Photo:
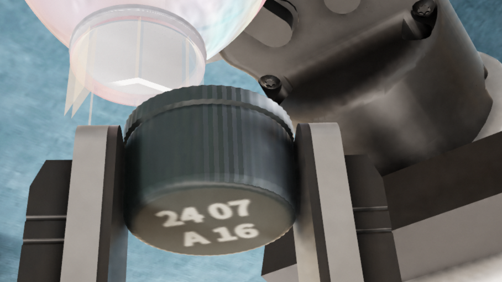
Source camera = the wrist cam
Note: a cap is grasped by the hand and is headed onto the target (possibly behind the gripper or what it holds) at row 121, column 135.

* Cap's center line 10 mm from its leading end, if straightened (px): (210,179)
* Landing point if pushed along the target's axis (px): (209,112)
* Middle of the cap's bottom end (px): (209,134)
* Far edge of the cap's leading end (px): (205,175)
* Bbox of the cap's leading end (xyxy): [124, 83, 292, 175]
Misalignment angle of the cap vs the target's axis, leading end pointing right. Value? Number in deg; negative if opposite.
-1
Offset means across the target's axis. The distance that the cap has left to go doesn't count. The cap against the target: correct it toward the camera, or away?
away
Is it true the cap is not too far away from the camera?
Yes
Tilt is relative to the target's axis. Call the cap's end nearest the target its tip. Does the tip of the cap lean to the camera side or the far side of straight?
It leans to the camera side, by 3°.
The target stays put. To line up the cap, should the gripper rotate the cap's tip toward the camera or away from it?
Rotate the tip 3° away from the camera.
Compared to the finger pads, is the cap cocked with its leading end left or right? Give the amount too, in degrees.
0°
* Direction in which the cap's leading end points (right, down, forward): [-0.09, -0.87, 0.48]
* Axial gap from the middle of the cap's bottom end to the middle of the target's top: 5 mm
